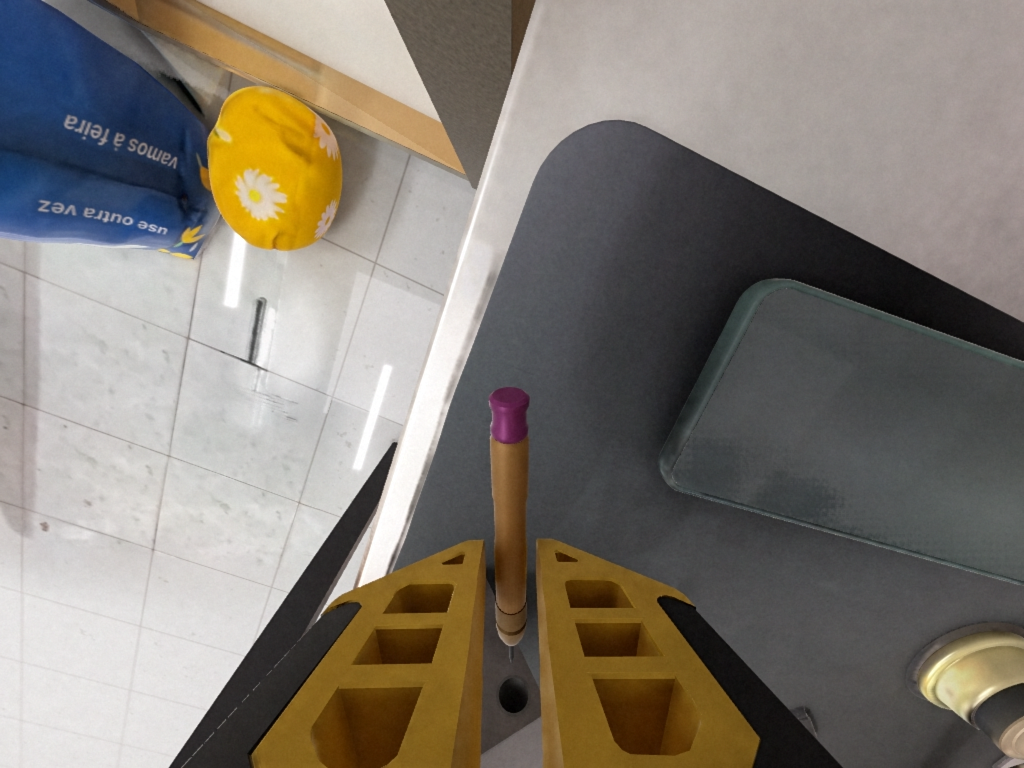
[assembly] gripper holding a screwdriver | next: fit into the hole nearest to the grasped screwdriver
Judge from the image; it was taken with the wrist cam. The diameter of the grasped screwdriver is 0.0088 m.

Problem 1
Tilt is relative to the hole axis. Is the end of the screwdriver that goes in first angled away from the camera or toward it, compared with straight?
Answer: away
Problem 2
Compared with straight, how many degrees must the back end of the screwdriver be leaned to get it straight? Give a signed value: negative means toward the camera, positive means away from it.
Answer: +8°
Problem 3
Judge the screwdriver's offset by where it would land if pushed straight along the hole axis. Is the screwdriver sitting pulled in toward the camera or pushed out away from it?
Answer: Pushed out away from the camera, 1 mm.
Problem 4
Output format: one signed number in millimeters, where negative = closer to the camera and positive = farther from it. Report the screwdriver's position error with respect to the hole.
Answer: 1
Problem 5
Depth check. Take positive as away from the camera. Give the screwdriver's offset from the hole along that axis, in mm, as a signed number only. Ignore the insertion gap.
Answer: +1
